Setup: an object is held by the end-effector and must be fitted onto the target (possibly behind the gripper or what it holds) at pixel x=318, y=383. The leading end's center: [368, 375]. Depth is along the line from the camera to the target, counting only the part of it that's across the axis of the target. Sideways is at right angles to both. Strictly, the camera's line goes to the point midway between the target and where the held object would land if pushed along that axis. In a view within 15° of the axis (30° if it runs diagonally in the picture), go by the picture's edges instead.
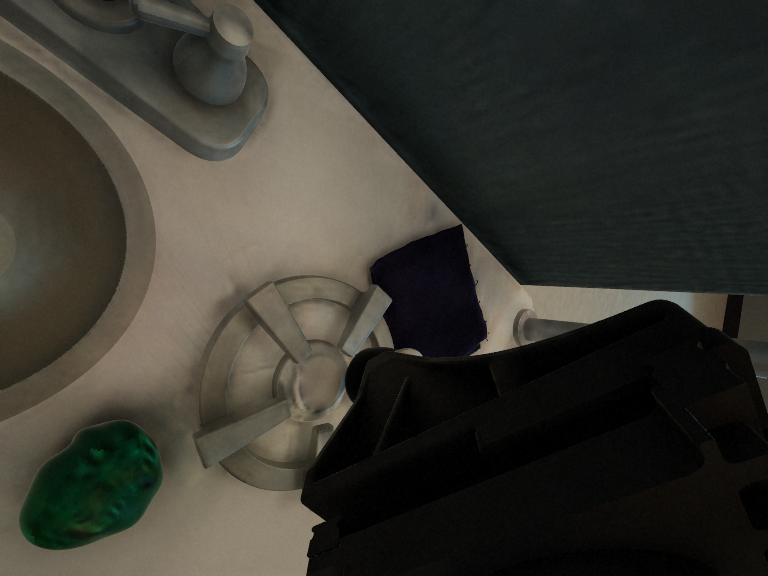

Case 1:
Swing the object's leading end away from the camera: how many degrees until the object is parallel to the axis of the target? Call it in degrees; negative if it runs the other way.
5

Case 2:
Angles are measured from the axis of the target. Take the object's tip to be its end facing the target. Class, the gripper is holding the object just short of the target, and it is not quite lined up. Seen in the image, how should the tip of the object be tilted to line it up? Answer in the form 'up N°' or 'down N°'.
up 11°

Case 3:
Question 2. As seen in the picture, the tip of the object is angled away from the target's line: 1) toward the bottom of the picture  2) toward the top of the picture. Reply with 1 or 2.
1

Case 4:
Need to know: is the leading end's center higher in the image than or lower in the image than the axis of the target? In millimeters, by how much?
Higher, 14.7 mm

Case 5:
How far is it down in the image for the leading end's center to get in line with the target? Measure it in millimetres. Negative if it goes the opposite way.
14.7

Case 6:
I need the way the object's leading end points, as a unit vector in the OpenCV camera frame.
[-0.73, 0.11, 0.67]

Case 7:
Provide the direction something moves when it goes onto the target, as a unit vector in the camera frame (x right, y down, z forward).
[-0.61, -0.03, 0.79]

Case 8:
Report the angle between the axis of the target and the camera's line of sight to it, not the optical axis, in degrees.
32 deg

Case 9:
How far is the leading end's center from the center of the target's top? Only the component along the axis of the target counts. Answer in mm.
43.4 mm

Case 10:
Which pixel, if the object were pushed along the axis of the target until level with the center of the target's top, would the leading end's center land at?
[327, 360]

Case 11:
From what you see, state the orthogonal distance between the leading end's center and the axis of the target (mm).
14.7 mm
